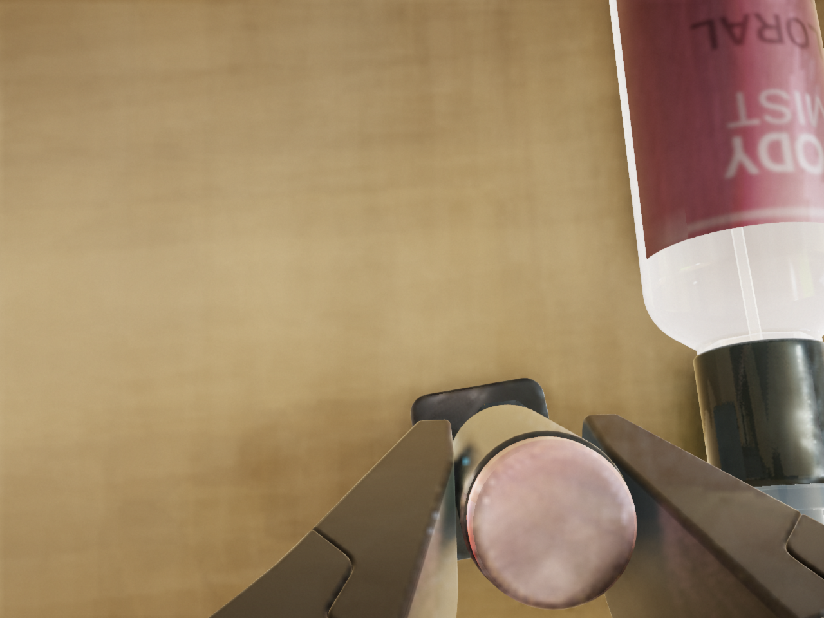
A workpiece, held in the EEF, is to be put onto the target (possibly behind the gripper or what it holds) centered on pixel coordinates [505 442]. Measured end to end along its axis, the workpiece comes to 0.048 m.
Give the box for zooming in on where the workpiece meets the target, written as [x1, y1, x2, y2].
[390, 280, 670, 560]
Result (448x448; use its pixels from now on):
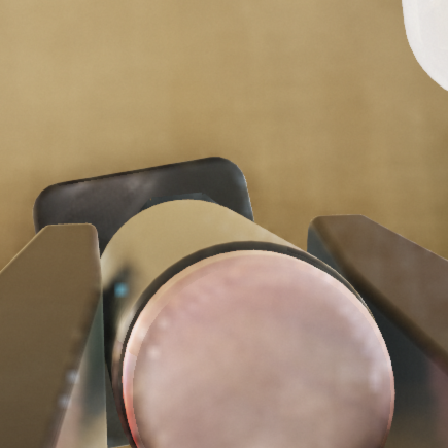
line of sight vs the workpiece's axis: 8°
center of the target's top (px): (184, 259)

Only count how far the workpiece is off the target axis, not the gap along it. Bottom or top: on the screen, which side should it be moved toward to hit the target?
top

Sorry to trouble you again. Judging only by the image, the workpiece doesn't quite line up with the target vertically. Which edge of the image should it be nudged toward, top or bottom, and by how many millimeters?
Top, 3.5 mm

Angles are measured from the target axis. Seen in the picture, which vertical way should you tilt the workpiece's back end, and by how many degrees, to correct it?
Up, 12°

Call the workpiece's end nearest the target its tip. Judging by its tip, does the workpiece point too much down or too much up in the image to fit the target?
up
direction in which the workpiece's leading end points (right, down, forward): [0.02, 0.06, 1.00]
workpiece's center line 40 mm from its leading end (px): (245, 371)
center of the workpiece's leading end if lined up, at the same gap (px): (186, 256)
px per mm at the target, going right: 10.8
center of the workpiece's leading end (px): (188, 294)
